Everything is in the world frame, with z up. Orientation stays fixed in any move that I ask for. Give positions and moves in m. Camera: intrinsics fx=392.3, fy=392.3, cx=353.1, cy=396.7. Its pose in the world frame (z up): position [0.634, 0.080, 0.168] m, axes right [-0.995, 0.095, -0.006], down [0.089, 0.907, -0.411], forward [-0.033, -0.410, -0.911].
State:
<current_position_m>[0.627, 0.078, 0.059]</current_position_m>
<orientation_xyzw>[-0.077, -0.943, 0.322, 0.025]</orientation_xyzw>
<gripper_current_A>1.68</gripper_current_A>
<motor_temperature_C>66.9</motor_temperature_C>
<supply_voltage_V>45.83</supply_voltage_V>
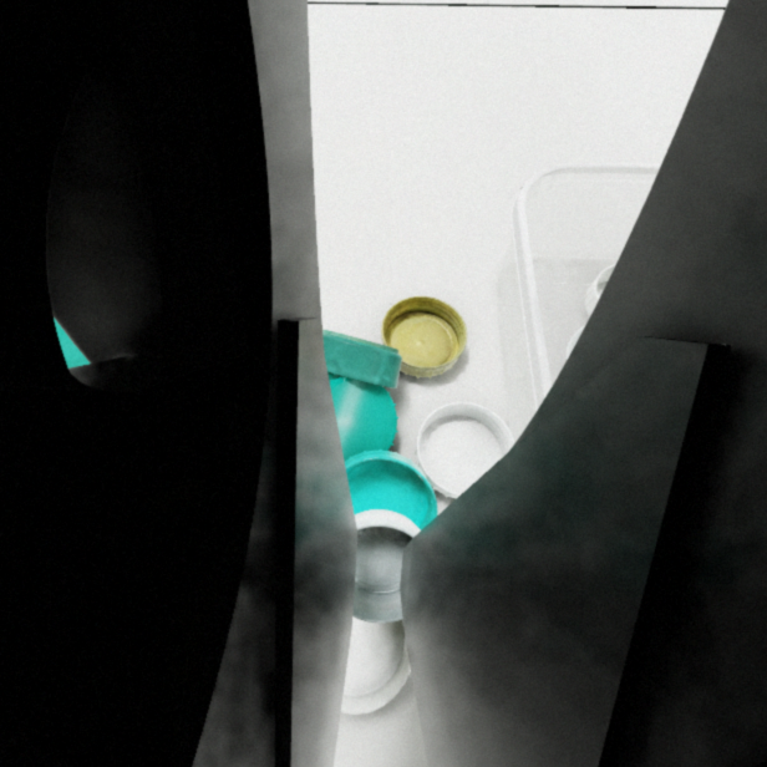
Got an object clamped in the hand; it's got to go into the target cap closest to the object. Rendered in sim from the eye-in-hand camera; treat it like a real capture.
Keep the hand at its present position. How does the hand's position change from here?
[0.000, 0.000, 0.000]
